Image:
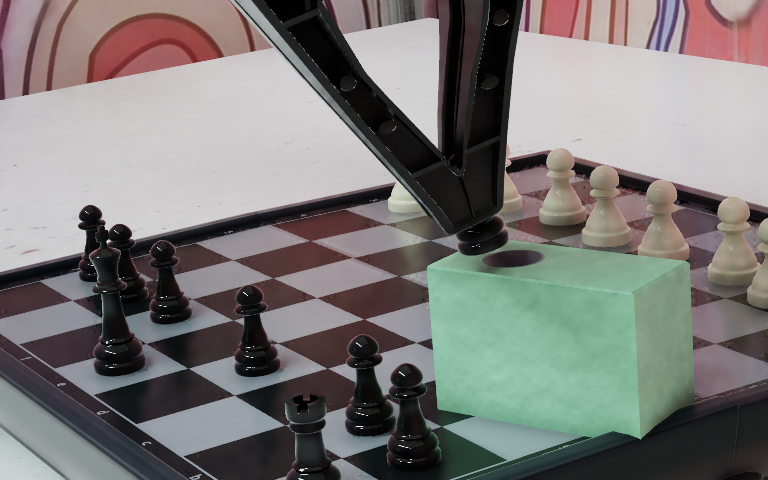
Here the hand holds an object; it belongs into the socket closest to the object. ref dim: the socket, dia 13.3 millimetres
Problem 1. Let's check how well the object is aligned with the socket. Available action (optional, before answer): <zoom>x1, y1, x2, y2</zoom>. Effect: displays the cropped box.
<zoom>430, 160, 610, 340</zoom>
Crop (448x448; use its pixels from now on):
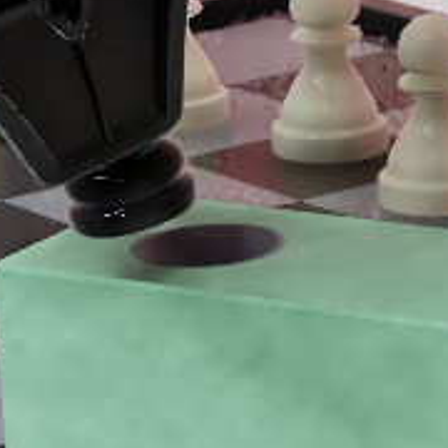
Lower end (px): (136, 212)
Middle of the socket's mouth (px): (207, 245)
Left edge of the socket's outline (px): (137, 250)
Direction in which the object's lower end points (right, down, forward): [0.28, 0.90, 0.32]
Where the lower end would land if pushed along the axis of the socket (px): (140, 270)
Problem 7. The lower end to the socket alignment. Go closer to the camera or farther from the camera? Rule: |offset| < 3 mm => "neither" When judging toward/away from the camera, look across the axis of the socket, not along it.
Farther
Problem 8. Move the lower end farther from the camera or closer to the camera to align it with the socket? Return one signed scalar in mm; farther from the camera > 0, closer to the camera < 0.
6.6
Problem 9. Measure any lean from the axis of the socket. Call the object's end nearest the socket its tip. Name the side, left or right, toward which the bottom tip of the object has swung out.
right
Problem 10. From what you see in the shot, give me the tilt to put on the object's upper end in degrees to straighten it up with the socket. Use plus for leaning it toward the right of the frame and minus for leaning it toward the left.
12°
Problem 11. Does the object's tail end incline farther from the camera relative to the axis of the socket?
No
